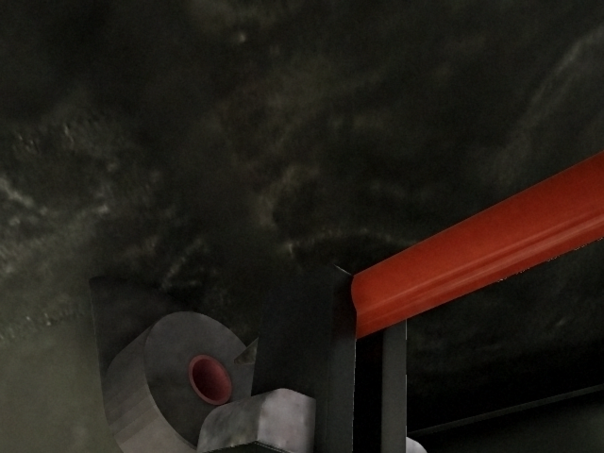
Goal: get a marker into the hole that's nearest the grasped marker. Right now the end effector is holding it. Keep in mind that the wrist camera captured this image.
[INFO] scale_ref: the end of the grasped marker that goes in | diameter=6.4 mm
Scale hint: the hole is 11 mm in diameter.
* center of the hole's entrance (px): [210, 379]
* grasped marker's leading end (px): [235, 362]
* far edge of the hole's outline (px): [222, 370]
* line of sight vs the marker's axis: 42°
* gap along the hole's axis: 8 mm
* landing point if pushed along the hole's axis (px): [215, 377]

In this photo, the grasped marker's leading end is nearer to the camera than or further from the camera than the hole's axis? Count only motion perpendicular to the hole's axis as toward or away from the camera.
further

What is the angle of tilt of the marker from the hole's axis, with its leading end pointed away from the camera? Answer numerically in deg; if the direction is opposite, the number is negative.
10

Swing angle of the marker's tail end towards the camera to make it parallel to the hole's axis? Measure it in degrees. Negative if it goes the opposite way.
-10

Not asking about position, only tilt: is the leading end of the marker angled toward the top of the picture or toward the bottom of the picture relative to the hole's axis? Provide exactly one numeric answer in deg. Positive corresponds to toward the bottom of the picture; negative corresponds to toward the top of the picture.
-8
